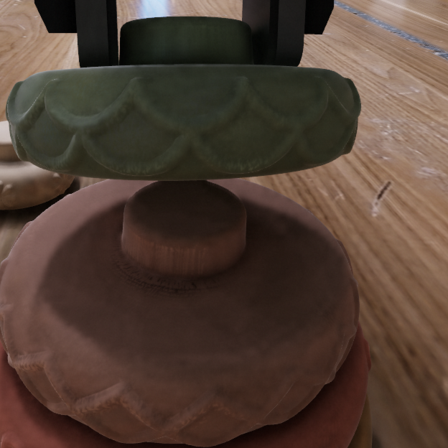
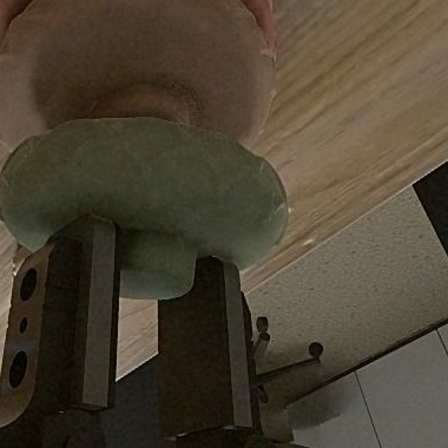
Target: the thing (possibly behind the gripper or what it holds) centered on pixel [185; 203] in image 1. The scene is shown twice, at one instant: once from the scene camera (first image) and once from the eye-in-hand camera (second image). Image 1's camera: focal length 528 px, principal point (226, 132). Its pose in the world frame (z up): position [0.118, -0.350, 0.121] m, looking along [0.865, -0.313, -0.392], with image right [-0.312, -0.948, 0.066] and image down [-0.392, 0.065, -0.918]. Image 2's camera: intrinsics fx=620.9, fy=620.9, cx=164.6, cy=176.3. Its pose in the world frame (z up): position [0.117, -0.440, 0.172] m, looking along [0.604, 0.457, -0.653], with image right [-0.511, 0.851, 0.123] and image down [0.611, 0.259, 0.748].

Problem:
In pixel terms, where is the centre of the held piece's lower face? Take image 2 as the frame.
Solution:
(145, 179)
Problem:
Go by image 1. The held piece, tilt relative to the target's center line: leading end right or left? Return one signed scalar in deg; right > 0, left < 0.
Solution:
+3
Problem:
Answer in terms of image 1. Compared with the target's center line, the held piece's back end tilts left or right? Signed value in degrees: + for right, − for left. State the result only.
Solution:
-3
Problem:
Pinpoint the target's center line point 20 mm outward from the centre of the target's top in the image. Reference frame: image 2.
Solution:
(149, 209)
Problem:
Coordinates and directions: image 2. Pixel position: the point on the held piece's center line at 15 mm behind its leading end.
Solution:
(139, 238)
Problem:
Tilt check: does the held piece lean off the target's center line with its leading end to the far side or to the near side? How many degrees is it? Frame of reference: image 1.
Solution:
Near side, 18°
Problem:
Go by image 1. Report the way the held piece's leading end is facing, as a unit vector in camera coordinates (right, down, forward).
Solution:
[0.01, 1.00, 0.09]
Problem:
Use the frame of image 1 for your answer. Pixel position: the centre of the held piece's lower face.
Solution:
(188, 156)
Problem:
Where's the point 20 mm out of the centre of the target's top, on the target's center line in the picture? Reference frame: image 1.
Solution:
(189, 115)
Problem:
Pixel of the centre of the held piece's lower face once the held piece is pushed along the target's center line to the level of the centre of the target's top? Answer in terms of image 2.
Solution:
(140, 147)
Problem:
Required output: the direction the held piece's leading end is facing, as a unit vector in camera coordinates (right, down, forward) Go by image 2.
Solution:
[0.07, -0.90, 0.44]
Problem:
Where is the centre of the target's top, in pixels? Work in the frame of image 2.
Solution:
(141, 147)
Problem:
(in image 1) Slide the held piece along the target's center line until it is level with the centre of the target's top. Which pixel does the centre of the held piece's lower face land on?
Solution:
(186, 203)
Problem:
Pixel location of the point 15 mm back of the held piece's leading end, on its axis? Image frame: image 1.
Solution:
(187, 81)
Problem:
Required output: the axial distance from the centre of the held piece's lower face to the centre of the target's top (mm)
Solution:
11.0 mm
